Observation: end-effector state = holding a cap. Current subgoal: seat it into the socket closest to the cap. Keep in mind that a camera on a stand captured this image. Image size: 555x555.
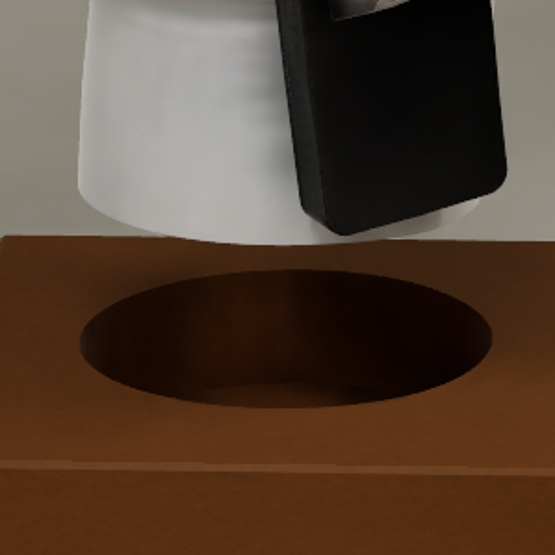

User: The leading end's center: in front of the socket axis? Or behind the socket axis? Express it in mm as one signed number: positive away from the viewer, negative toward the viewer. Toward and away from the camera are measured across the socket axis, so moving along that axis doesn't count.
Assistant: -2.3

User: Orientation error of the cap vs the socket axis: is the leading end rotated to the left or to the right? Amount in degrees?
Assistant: left, 2 degrees

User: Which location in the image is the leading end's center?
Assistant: [279, 186]

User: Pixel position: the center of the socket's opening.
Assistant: [284, 336]

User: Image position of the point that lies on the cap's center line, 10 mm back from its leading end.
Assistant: [281, 98]

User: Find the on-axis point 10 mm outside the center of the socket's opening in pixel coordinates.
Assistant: [284, 250]

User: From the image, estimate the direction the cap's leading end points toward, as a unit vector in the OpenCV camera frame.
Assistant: [-0.02, 0.94, 0.35]

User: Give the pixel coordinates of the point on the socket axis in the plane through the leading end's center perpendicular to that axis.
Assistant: [284, 180]

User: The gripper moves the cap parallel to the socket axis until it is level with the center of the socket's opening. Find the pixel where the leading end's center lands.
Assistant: [280, 343]

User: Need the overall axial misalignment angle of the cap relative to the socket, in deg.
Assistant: 2 degrees
